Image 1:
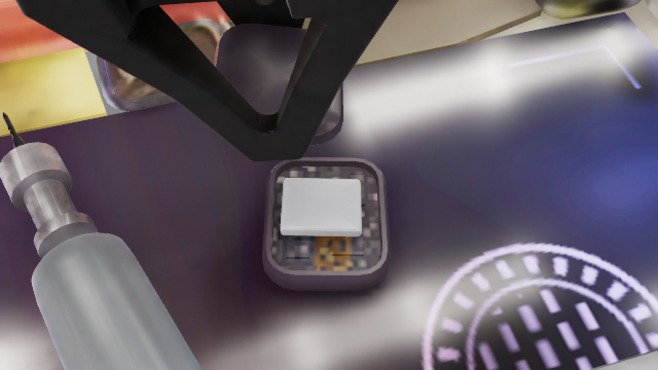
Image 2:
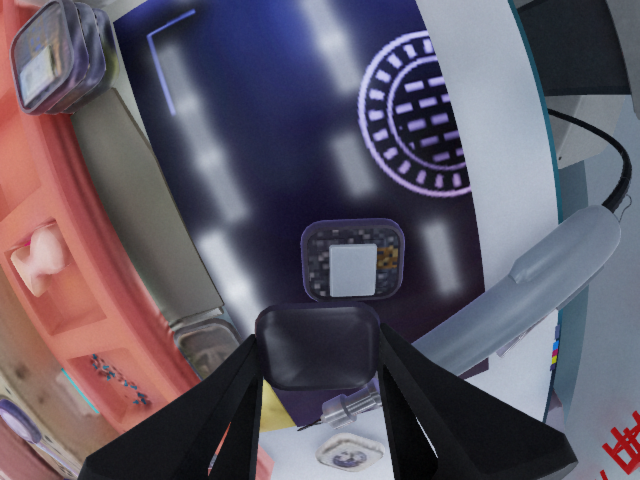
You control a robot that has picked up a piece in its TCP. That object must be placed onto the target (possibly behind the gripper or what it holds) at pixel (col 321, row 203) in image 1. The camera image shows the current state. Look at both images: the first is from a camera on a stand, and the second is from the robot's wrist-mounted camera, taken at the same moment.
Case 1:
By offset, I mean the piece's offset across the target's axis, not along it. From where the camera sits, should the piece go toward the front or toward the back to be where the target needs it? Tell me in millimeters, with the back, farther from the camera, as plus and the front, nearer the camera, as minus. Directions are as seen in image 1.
-16.4 mm
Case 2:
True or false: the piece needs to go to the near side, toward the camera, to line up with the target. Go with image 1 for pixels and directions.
True
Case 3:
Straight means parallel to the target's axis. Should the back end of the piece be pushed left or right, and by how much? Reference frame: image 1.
Left, 6°
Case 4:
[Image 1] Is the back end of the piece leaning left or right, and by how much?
Right, 6°
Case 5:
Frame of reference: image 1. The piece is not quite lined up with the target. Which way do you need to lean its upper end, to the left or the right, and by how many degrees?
To the left, 6°
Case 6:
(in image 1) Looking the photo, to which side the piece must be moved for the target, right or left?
Right
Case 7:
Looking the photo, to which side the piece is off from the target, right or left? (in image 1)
Left
